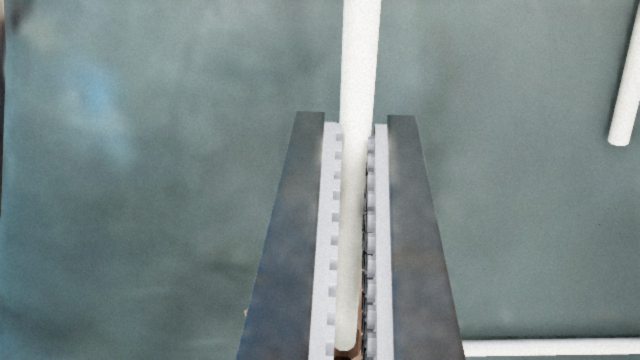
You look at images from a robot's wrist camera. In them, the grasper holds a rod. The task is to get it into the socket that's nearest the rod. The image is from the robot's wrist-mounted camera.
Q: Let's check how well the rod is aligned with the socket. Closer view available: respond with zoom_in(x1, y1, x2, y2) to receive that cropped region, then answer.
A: zoom_in(270, 210, 420, 360)
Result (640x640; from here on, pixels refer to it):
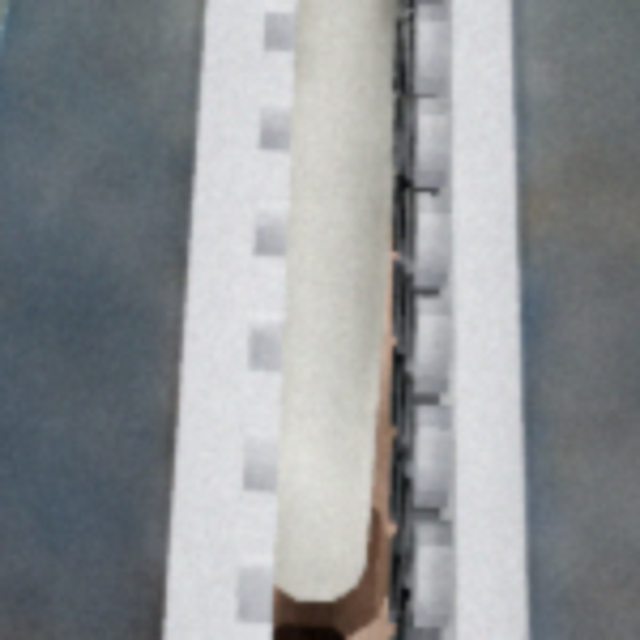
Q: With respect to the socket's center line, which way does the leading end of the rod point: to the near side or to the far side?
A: near side
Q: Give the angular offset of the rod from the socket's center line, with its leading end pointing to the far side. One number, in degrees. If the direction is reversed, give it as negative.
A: -15.5
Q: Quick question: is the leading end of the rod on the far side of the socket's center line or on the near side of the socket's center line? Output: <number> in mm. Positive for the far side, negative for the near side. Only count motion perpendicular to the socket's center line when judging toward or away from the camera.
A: 0
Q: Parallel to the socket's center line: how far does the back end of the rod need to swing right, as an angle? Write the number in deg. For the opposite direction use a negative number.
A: -1.8
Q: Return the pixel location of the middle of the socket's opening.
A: (305, 560)
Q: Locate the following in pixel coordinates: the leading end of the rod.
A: (314, 560)
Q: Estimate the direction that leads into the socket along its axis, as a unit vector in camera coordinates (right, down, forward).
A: [0.03, 0.58, 0.82]
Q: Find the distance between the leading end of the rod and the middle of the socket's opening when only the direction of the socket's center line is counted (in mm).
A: 1
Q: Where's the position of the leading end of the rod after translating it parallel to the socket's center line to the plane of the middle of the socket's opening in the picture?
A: (314, 565)
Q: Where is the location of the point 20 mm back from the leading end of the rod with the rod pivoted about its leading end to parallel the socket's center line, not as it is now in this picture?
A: (315, 397)
